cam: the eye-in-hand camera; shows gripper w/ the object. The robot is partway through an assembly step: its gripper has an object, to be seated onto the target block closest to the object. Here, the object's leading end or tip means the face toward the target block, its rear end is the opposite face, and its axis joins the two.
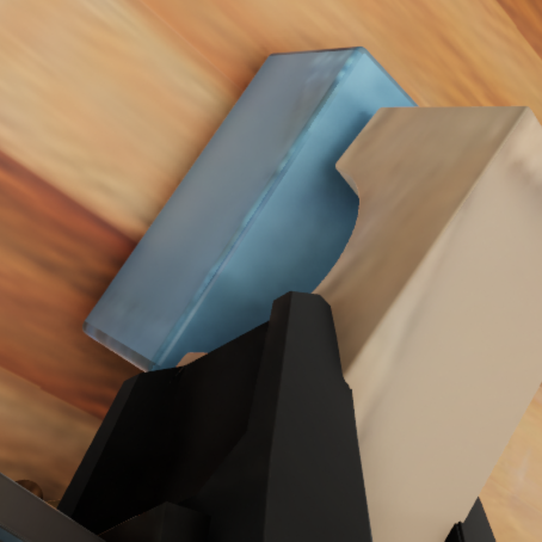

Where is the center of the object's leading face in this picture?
x=314, y=320
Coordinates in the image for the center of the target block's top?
x=324, y=245
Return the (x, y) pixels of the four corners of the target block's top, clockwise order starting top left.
x=364, y=39, x=462, y=148, x=283, y=459, x=140, y=373
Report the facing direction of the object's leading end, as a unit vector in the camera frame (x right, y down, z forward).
[-0.65, -0.04, 0.76]
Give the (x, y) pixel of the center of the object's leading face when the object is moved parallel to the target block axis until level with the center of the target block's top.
x=295, y=313
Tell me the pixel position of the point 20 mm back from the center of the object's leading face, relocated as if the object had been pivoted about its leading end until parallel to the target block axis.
x=400, y=353
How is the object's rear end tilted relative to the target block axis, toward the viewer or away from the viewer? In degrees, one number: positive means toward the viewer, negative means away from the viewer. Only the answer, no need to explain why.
-1
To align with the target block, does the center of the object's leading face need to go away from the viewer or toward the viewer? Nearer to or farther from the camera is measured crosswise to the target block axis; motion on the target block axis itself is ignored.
Away
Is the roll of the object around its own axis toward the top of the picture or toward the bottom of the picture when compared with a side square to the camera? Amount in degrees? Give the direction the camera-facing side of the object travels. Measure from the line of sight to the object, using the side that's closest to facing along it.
22° up
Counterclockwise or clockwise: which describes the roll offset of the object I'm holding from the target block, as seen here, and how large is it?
Clockwise, 7°.
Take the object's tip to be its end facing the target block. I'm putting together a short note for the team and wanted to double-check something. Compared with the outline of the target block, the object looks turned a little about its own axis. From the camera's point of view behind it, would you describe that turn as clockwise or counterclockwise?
Clockwise
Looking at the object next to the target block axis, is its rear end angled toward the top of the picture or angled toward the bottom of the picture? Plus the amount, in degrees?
2° up
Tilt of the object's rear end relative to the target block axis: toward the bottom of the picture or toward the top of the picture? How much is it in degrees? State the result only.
2° up
